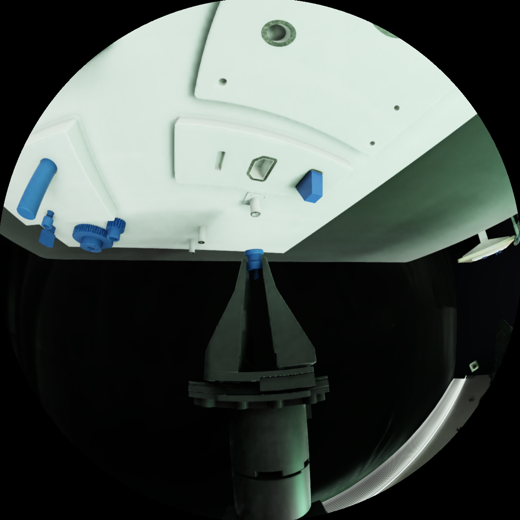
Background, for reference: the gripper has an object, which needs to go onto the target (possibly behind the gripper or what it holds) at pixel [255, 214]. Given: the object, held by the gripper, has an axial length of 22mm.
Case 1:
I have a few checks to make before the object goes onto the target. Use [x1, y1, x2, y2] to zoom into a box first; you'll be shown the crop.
[200, 190, 300, 290]
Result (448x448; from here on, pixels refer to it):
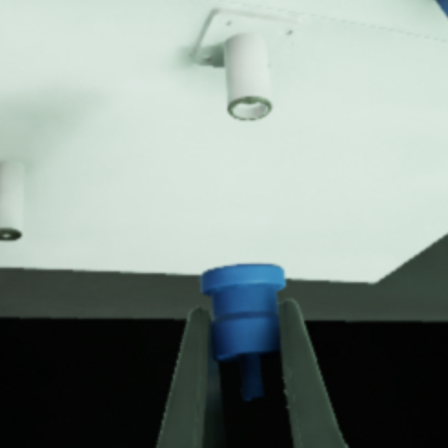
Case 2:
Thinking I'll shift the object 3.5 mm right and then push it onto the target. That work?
No. Tilt the object's tail end 8.0° towards the camera, pivoting on its leading end. Then make that move, and guide it straight on.
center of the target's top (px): (250, 110)
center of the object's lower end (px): (241, 271)
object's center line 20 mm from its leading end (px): (252, 387)
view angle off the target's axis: 59.8°
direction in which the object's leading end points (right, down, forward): [-0.09, -0.99, 0.14]
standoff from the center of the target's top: 31.7 mm
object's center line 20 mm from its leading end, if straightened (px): (249, 385)
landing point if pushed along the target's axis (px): (231, 111)
